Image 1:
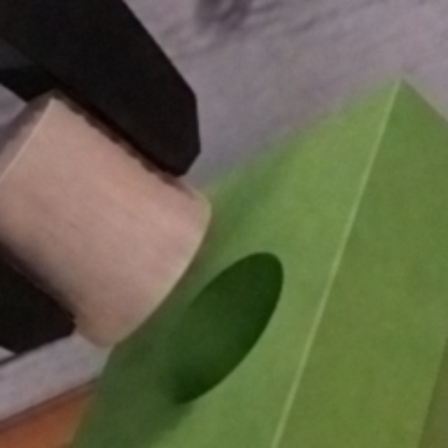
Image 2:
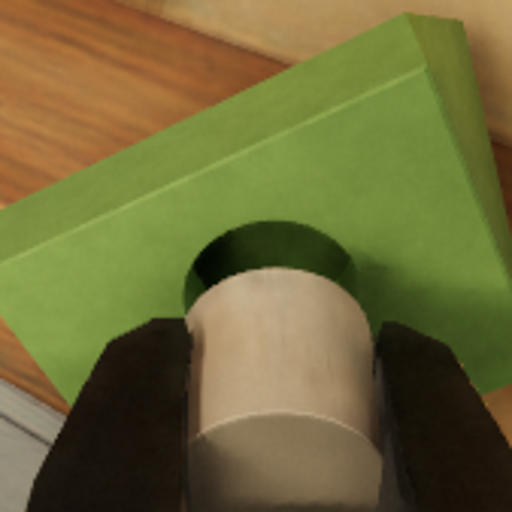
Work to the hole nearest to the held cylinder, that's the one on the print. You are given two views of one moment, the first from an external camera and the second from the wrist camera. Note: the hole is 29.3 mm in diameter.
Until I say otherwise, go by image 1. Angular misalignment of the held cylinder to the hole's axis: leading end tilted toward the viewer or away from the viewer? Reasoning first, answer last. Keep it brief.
Leading end at x=151, y=273
20 mm back along its center line: x=48, y=195
If it were straight, that would be at x=50, y=195
The difference has a component of 2.4 px away from the viewer
At about 1.67 px/mm, that's 2.4 / 1.67 = 1.4 mm
Its back end leans asin(1.4 / 20) = 4° that way, so its leading end points toward the viewer
So: Toward

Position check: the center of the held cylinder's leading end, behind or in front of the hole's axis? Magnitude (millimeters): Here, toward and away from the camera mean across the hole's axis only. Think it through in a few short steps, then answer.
Image 1: leading end at x=151, y=273, hole at x=216, y=327
Image 2: leading end at x=274, y=343, hole at x=271, y=299
Let g be the gap along the axis, d the offset away from image 1's camera, and s the offset downward in image 1
s ≈ -0.3 mm
In image 1 it looks 12.9 mm out along the axis: 0.91 g + 0.42 d = 12.9
In image 2 it looks 6.6 mm out along the axis: 0.55 g + 0.81 d + 0.18 s = 6.6
Solving: g = 15.1 mm, d = -2.1 mm
So: In front, 2.1 mm
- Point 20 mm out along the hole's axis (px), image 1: x=123, y=254
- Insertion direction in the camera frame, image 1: [0.75, 0.55, 0.38]
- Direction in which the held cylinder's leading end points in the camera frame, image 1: [0.77, 0.56, 0.31]
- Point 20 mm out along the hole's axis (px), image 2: x=274, y=374
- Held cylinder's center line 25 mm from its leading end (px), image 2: x=277, y=467
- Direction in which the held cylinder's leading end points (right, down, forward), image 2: [0.06, -0.66, 0.75]
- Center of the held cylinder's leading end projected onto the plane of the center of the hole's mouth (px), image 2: x=272, y=287
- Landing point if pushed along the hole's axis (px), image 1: x=222, y=328
